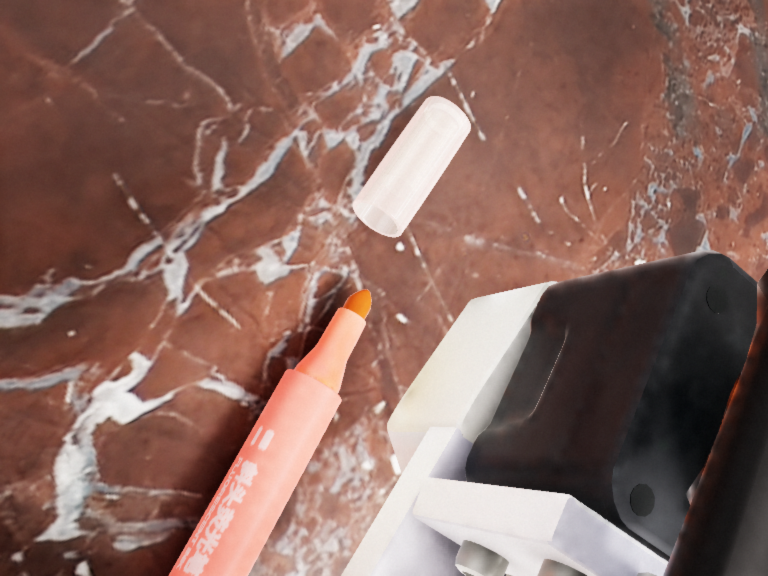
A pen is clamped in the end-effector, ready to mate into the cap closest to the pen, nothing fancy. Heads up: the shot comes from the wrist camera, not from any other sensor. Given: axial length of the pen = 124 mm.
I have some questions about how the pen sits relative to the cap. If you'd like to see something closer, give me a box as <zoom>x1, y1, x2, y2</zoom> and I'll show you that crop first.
<zoom>280, 140, 520, 380</zoom>
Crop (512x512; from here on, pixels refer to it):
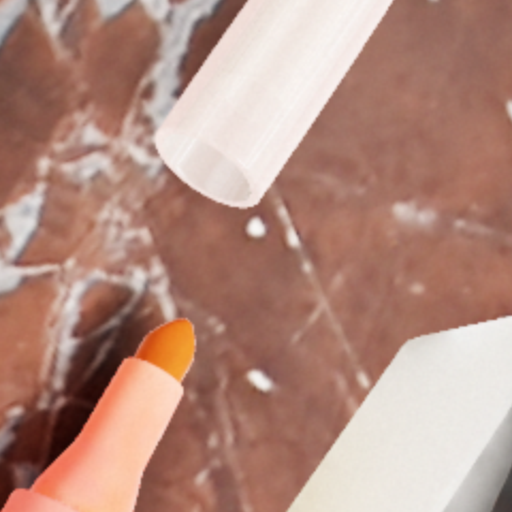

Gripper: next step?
Swing the pen's back end 4.2° to the left, pivoting on its leading end. Move the pen 7.7 mm to the left and 1.8 mm toward the viewer. Then guide it straight in.

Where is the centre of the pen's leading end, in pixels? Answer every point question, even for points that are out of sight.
(183, 323)

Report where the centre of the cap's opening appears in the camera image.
(206, 168)

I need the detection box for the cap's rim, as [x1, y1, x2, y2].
[165, 136, 248, 199]

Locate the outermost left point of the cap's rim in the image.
(165, 141)

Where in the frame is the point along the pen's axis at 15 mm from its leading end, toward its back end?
(120, 435)

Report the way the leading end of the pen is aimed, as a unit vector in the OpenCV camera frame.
[0.45, -0.83, 0.33]

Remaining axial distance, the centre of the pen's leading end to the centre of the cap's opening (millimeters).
16.8 mm

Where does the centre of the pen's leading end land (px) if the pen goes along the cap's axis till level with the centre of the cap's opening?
(257, 210)
